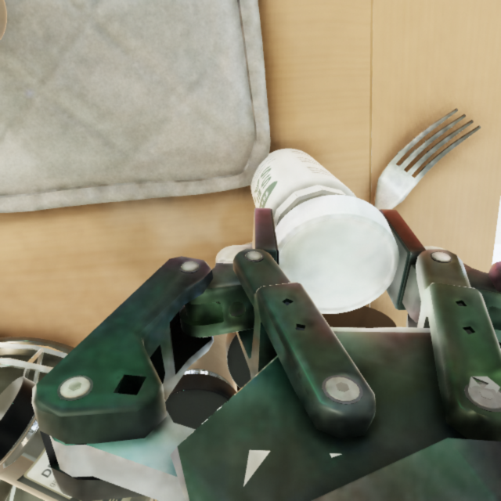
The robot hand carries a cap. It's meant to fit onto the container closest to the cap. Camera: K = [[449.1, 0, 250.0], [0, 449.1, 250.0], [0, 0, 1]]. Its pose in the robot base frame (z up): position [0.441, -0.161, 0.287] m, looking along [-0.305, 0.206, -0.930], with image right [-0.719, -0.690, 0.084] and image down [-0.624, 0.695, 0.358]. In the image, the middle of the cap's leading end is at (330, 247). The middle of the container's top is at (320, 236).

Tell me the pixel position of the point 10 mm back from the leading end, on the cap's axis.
(334, 264)
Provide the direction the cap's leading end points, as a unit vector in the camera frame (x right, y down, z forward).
[0.01, -0.58, 0.81]
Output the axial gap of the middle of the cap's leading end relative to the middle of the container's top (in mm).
13.1
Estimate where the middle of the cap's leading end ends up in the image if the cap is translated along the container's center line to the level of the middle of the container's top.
(321, 234)
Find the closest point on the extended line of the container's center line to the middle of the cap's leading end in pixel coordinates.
(329, 249)
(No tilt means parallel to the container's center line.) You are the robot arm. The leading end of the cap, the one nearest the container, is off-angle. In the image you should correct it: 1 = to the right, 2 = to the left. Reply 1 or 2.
2
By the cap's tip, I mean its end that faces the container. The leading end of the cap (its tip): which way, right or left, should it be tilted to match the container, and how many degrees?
Left, 5°
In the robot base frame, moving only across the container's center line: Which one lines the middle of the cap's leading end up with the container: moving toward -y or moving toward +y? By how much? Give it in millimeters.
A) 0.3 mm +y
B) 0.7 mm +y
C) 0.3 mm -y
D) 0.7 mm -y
B
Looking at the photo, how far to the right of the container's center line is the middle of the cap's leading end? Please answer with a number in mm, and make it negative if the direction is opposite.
0.2
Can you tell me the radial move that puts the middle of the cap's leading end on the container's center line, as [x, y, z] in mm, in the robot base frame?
[-0.5, 0.7, 0.0]
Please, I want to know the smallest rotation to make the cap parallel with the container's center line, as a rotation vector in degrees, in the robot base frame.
[14, 6, 0]
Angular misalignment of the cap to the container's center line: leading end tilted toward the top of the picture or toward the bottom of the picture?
Up
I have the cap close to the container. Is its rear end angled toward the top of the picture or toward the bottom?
Bottom
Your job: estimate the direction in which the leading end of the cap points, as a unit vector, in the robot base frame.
[0.11, -0.24, -0.96]
